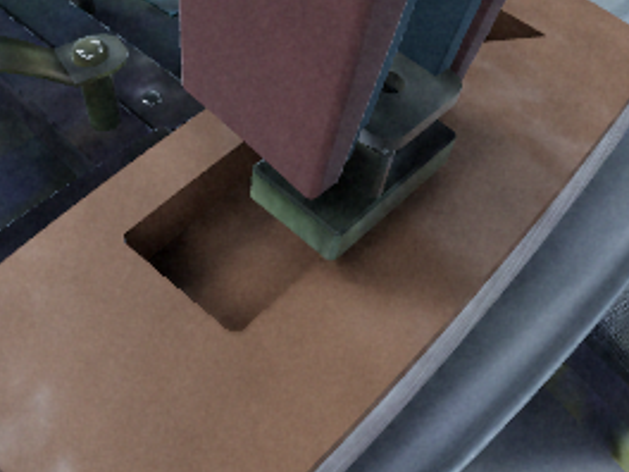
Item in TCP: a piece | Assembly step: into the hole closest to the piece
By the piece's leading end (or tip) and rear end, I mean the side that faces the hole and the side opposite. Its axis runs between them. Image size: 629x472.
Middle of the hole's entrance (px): (263, 209)
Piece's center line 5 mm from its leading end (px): (360, 147)
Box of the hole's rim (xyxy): [118, 110, 398, 336]
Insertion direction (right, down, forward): [0.08, 0.45, 0.89]
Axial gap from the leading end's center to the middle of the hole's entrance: 2 mm
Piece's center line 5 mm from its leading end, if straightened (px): (358, 146)
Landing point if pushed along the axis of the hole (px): (351, 188)
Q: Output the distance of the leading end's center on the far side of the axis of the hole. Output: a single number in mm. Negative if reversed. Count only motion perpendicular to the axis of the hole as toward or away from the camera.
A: 5
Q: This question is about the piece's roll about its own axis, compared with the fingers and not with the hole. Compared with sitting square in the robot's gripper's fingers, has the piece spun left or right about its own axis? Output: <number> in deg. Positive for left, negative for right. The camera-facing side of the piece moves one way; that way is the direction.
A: -1
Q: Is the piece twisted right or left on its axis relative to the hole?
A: Left
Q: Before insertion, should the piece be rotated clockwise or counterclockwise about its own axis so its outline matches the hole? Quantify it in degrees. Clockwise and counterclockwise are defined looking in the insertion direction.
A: Counterclockwise, 2°
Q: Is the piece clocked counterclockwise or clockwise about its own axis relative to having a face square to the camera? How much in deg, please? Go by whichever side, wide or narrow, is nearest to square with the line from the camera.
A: Clockwise, 29°
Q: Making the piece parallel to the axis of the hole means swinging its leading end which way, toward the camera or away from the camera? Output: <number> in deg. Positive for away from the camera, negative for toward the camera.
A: -1
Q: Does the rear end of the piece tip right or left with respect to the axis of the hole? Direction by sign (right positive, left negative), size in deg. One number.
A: 3
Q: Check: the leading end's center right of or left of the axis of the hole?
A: Right
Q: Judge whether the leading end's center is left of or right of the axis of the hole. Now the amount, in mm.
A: Right, 10 mm
